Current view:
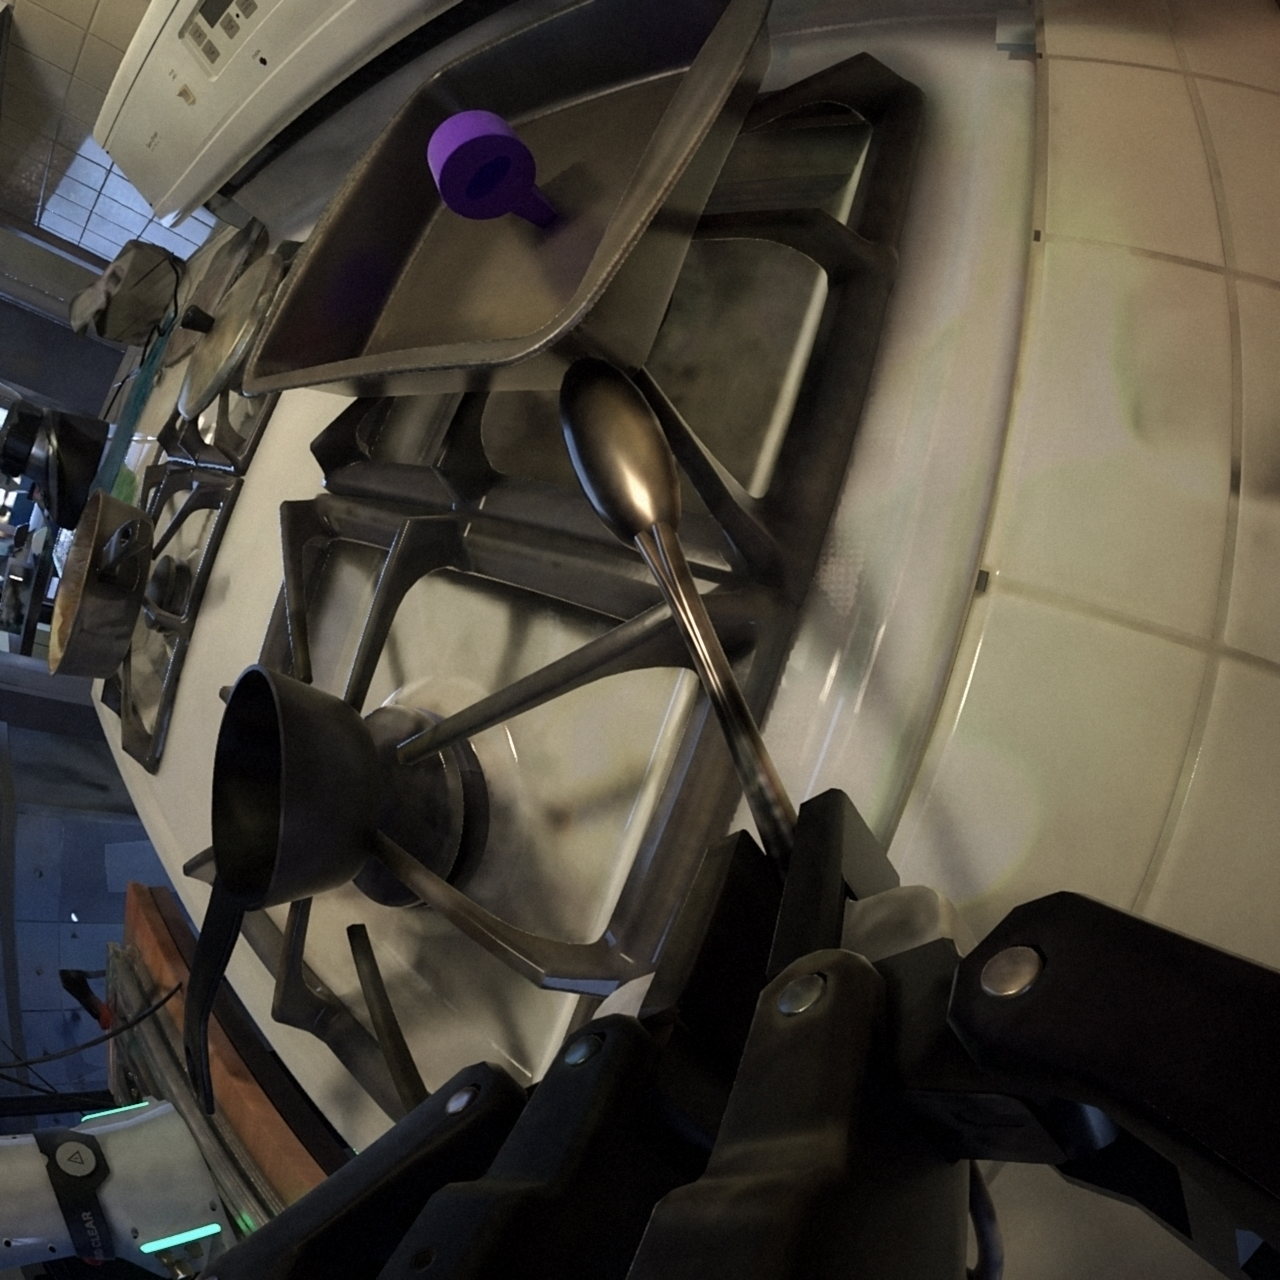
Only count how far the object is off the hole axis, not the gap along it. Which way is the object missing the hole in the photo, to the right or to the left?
It's missing it to the left.
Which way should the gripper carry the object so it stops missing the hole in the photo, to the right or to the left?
It should carry it to the right.
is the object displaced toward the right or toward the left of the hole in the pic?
toward the left
